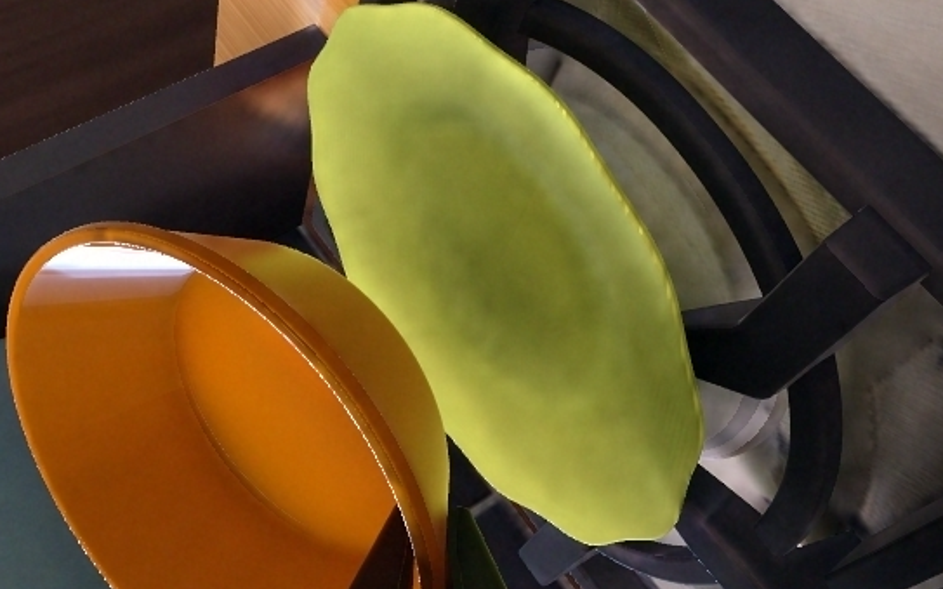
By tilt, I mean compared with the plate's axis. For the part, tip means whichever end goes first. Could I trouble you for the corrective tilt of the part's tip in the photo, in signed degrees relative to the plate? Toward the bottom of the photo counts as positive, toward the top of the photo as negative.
+8°

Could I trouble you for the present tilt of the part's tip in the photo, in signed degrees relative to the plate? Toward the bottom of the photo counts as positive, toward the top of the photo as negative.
-8°

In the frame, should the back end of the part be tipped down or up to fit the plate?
up

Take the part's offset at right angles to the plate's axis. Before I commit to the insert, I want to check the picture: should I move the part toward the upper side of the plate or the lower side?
Move it toward the upper side in the picture.

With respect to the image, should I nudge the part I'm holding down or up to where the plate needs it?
up

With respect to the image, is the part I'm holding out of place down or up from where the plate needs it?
down

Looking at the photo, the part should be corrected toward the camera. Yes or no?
No

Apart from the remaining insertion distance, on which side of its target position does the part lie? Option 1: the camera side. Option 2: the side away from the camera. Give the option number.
1

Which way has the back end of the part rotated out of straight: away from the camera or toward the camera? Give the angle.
Toward the camera, 20°
